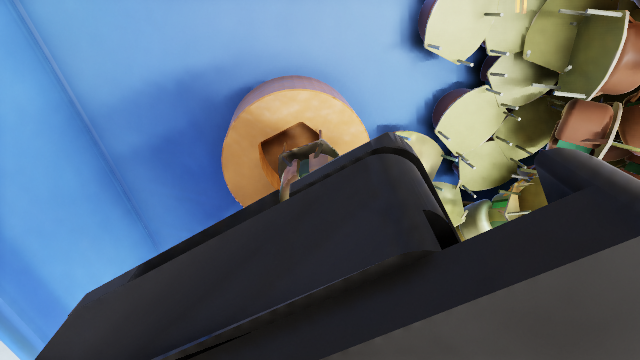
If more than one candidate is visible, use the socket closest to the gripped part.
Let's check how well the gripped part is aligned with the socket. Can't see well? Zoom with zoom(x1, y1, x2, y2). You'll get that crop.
zoom(210, 70, 400, 260)
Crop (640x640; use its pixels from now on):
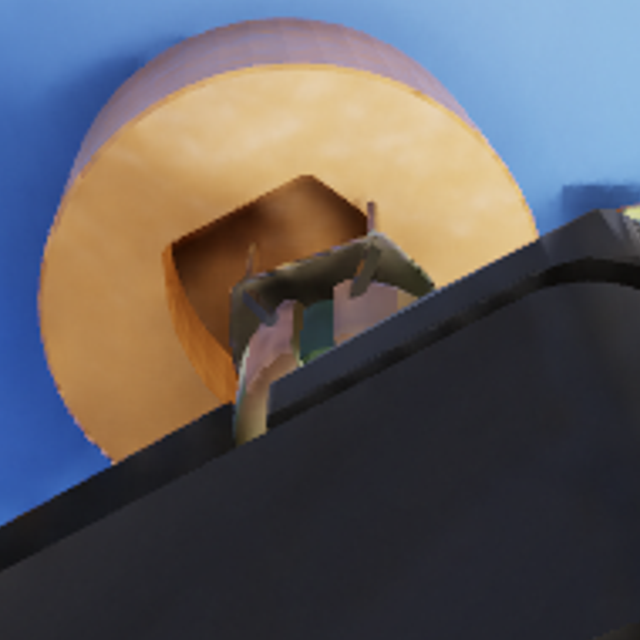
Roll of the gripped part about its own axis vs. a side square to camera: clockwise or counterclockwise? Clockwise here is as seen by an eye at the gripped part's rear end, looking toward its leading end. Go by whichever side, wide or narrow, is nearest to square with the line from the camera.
counterclockwise
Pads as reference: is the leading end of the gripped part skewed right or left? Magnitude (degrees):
Can't tell exactly from this view: somewhere between 14° left and 14° right. A closer look or another angle would help.
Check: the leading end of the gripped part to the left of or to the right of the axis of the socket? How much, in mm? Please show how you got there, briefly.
Leading end at [353, 320], socket at [298, 319]
Gap along the axis ≈ 1.4 mm
Pushed straight in, it lands at [352, 316]
Its miss has a component of 52.9 px right
Scale that way ≈ 7.67 px/mm
Offset = 52.9 / 7.67 = 6.9 mm
So: 6.9 mm right
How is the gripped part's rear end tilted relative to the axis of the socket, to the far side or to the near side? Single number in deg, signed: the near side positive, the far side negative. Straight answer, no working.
-2
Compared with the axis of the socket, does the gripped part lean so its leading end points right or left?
right
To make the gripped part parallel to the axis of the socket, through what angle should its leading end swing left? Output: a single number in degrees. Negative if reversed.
6
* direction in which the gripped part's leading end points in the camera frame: [-0.02, -0.50, 0.87]
